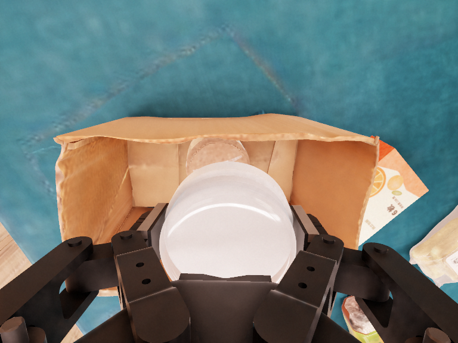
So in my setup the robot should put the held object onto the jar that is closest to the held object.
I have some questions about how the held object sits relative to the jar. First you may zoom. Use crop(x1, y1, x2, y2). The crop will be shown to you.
crop(100, 60, 350, 310)
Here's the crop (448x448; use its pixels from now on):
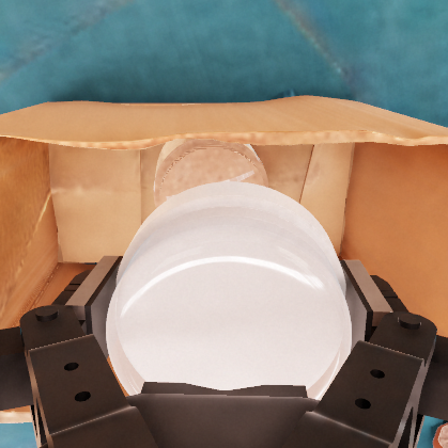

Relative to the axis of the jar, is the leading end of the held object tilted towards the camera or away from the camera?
Away

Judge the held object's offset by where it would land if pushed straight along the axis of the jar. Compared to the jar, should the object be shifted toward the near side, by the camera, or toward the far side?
Toward the far side, 12.7 mm.

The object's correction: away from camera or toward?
Away from the camera.

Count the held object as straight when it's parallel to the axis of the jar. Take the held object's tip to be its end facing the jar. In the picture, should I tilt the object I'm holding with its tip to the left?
Yes

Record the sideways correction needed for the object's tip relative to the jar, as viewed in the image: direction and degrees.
Left, 8°
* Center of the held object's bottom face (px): (231, 282)
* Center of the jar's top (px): (213, 201)
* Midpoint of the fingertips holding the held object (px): (230, 283)
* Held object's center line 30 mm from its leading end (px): (228, 337)
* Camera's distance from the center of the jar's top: 26.1 cm
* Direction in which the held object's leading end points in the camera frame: [0.03, -0.33, 0.94]
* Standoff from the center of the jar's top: 110.1 mm
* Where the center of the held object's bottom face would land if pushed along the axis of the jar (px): (209, 180)
